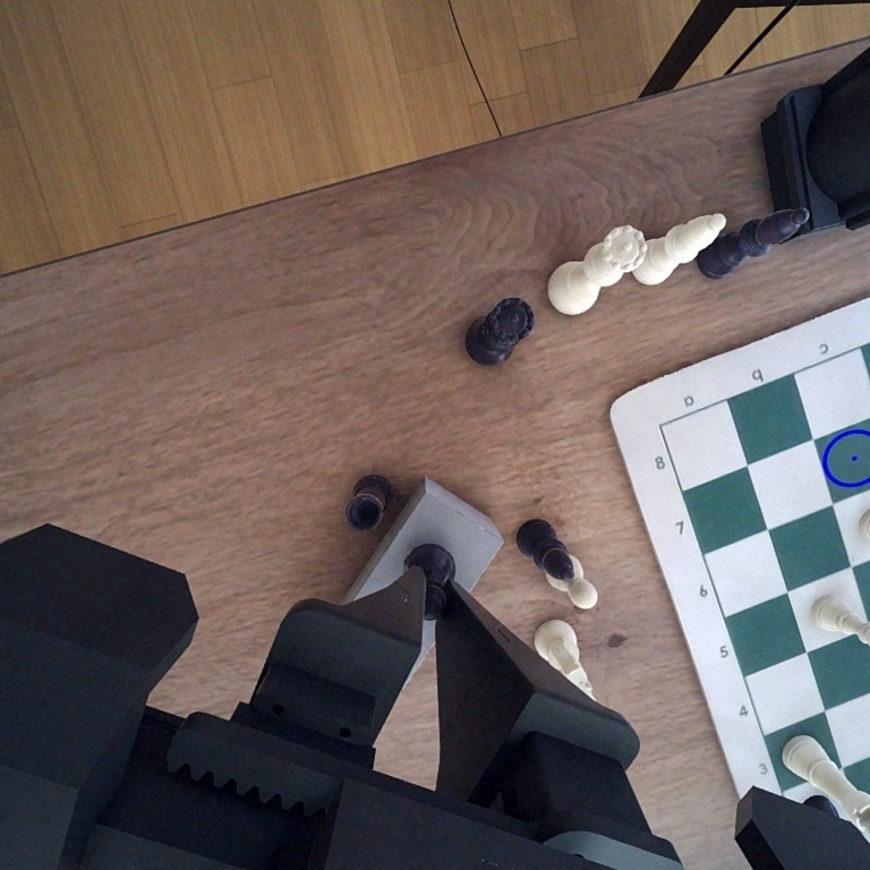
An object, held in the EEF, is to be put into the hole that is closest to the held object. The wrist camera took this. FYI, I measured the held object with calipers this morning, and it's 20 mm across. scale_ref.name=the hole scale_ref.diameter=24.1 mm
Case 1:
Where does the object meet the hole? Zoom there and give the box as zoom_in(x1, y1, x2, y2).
zoom_in(360, 470, 510, 620)
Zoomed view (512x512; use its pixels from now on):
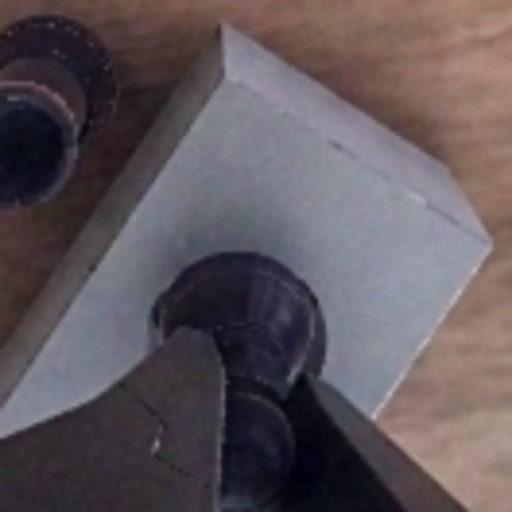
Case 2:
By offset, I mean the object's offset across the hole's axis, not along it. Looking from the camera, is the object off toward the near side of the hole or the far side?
Near side
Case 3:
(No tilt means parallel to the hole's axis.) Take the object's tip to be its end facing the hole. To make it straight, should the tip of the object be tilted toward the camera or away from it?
The tip should be tilted 9° away from the camera.
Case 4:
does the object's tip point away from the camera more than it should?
no
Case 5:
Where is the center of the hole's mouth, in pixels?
[236, 342]
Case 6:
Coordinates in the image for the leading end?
[236, 319]
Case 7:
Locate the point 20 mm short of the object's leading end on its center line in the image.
[237, 420]
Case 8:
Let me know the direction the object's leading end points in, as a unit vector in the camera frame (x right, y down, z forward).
[-0.02, -0.24, 0.97]
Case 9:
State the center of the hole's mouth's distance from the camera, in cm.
18.0 cm
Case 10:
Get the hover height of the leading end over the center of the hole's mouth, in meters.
0.004
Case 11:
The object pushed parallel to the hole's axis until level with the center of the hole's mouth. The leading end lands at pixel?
[236, 308]
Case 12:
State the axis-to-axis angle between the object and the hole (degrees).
9
